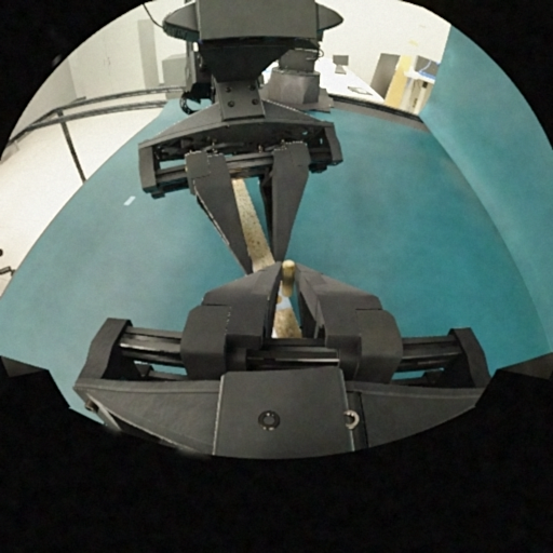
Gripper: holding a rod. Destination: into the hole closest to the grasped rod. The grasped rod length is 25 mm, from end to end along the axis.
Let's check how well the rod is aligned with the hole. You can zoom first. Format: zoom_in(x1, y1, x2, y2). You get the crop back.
zoom_in(240, 240, 350, 350)
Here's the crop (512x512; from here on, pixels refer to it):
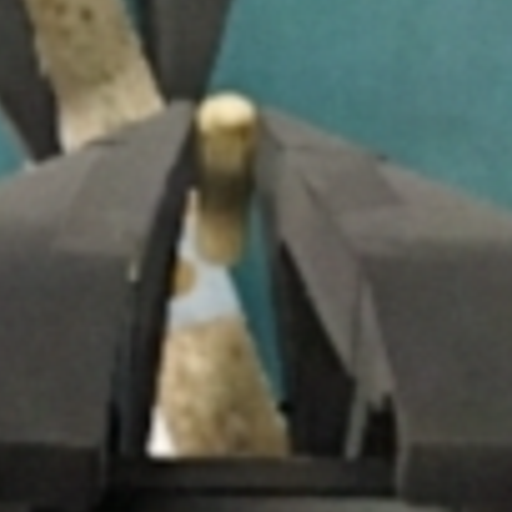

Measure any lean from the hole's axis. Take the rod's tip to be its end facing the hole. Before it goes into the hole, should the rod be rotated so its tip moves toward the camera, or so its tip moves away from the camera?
It should be rotated so its tip moves away from the camera.

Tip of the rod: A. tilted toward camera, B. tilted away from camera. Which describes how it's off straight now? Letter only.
A

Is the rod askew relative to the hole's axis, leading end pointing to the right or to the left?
right

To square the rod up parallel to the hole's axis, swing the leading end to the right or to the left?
left
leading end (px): [219, 252]
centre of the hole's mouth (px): [171, 276]
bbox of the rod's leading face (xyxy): [192, 234, 247, 271]
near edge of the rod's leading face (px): [216, 271]
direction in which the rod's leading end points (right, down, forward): [-0.02, 0.79, 0.61]
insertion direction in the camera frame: [-0.06, 0.60, 0.80]
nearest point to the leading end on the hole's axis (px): [174, 245]
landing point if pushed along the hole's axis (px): [214, 283]
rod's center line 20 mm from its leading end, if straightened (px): [234, 169]
